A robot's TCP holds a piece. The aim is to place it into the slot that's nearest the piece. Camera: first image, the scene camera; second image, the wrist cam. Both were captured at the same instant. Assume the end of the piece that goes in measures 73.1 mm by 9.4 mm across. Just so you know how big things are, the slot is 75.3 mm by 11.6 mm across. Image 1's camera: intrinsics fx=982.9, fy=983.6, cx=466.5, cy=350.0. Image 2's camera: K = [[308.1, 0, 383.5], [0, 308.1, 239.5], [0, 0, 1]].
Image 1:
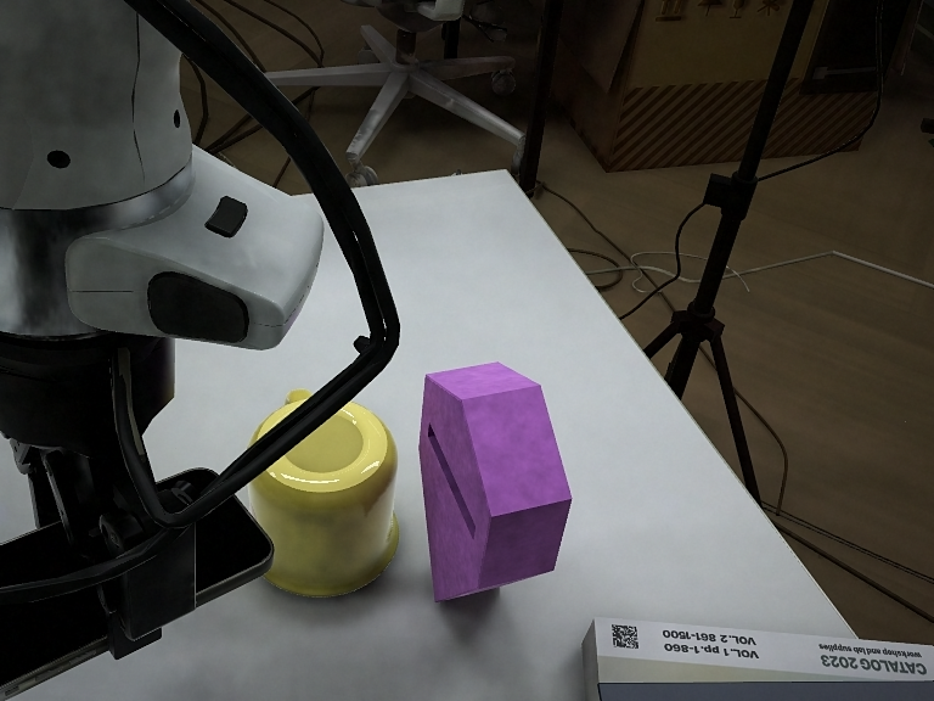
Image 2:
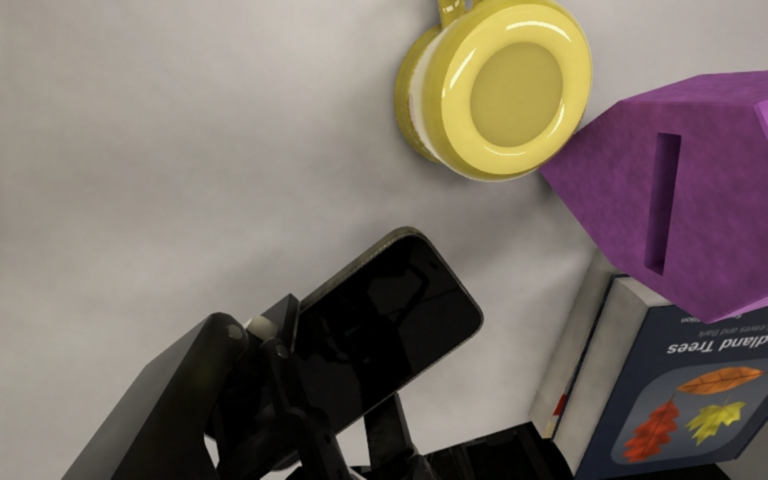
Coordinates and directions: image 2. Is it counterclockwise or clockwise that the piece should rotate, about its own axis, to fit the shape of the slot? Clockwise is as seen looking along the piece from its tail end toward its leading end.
Clockwise
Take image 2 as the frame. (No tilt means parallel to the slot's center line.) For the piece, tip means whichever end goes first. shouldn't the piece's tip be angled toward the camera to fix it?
no
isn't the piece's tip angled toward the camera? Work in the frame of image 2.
yes
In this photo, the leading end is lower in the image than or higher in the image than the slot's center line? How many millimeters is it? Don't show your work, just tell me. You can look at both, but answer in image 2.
Higher, 0.6 mm
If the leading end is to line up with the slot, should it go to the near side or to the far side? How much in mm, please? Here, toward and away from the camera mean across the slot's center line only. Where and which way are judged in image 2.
Far side, 4.9 mm
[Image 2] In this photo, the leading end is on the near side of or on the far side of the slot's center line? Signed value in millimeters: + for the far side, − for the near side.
-4.9
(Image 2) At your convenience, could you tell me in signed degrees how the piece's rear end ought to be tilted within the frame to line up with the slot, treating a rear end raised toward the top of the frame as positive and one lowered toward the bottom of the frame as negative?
+19°
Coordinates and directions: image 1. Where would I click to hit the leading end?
(244, 511)
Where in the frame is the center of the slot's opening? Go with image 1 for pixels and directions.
(450, 478)
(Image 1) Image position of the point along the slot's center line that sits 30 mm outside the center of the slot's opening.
(396, 490)
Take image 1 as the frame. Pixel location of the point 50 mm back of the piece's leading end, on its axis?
(149, 553)
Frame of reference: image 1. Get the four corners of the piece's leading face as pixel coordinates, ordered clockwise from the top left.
(214, 468), (277, 545), (276, 558), (214, 481)
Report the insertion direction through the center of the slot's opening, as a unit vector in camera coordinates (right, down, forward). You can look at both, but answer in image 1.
[0.94, -0.16, 0.31]
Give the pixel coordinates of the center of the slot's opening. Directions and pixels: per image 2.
(660, 209)
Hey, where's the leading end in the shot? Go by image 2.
(453, 273)
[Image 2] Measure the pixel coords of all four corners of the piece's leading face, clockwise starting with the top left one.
(417, 225), (423, 231), (486, 316), (478, 306)
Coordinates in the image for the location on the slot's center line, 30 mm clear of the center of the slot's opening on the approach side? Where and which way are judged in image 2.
(601, 227)
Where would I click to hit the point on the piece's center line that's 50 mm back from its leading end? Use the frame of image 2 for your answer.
(373, 332)
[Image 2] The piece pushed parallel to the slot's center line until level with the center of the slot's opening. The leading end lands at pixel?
(667, 206)
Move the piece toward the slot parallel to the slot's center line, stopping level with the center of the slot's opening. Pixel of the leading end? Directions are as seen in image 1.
(449, 469)
